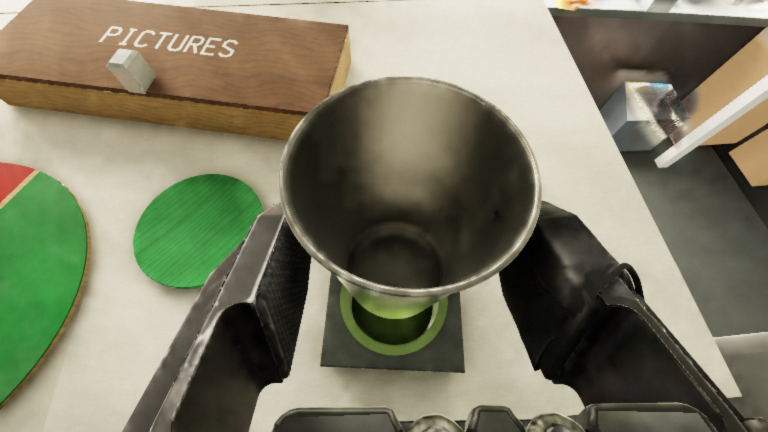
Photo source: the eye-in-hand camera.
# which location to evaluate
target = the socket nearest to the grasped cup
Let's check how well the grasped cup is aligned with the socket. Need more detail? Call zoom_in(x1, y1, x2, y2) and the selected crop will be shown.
zoom_in(270, 130, 540, 400)
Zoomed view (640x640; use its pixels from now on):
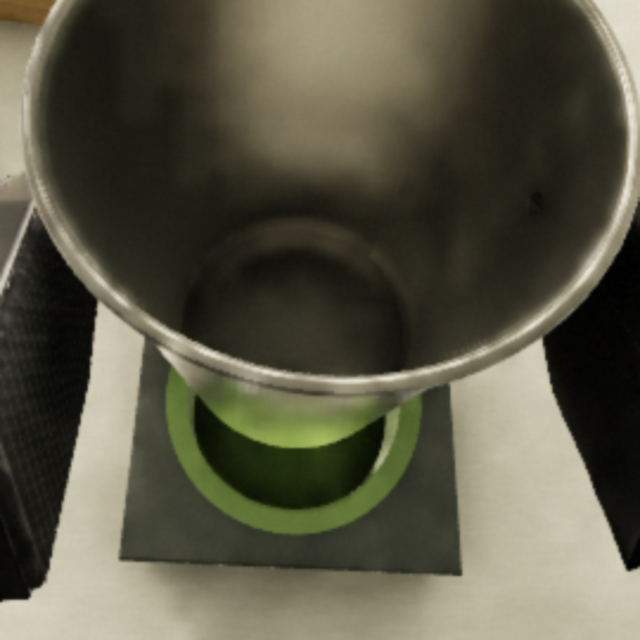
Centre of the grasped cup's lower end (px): (294, 331)
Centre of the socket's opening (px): (293, 395)
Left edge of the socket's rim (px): (187, 394)
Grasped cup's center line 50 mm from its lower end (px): (311, 223)
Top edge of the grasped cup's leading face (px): (293, 228)
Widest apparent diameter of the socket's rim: 216 px
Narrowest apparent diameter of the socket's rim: 211 px
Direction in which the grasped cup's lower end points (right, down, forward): [-0.02, 0.45, 0.89]
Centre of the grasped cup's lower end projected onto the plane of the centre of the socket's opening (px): (287, 370)
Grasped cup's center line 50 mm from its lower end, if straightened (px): (314, 228)
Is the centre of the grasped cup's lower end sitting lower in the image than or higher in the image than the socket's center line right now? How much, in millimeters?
Higher, 5.8 mm
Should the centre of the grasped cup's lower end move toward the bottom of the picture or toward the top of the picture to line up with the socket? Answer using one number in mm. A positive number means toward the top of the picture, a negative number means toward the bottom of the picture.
-5.8
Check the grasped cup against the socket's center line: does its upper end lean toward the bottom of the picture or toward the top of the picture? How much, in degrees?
Up, 1°
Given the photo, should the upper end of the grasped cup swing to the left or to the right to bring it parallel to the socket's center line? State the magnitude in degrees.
0°
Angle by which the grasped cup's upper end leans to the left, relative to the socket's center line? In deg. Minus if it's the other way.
0
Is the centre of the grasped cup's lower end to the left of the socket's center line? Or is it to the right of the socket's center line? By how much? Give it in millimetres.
Left, 1.4 mm
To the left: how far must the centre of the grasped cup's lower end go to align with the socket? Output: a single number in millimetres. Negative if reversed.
-1.4
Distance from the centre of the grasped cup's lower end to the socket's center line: 5.9 mm
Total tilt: 1°
